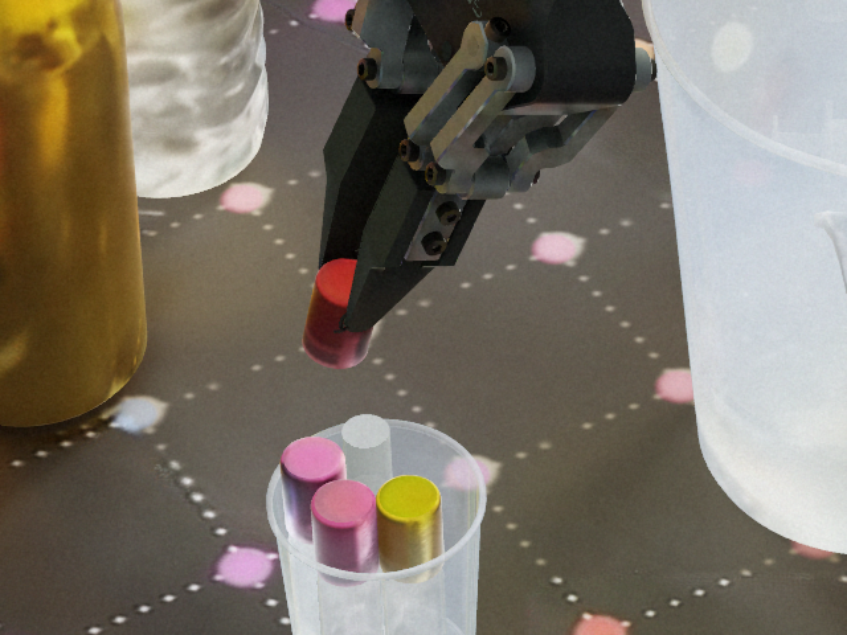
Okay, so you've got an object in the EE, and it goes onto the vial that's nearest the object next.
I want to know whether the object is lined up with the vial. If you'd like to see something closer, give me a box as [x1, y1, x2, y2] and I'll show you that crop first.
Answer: [180, 220, 440, 480]
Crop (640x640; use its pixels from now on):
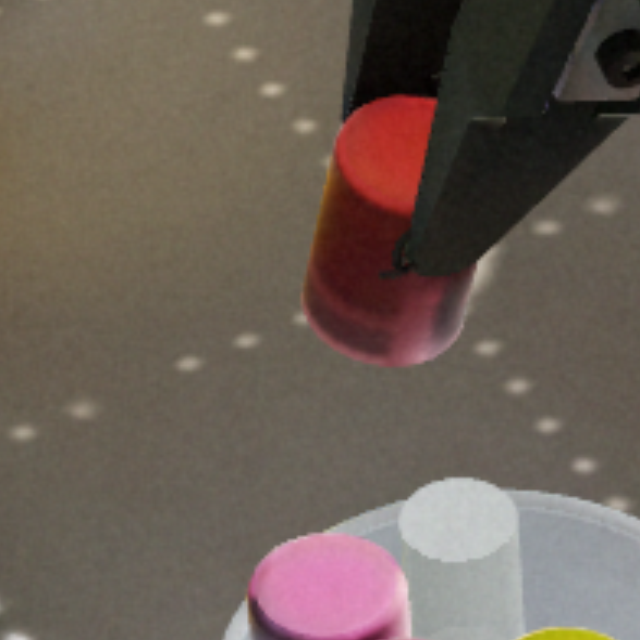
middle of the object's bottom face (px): (382,305)
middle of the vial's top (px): (458,519)
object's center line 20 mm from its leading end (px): (412,173)
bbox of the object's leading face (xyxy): [302, 245, 463, 366]
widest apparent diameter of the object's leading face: 164 px
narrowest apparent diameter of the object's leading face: 118 px
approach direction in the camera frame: [0.03, 0.73, 0.68]
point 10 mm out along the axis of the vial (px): (454,452)
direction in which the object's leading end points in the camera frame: [-0.17, 0.67, 0.72]
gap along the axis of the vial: 34 mm
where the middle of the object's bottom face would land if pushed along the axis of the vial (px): (398,536)
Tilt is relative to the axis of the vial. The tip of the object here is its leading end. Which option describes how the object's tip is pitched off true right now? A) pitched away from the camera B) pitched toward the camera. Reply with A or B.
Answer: A
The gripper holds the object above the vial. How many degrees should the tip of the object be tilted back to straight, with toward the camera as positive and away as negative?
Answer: +5°
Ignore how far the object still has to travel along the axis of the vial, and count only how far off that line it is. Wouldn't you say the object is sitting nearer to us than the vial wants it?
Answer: Yes
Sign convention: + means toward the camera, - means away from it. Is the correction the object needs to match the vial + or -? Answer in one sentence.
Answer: The correction is -.
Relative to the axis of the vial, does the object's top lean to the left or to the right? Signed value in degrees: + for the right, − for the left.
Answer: +11
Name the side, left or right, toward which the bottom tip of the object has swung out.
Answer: left
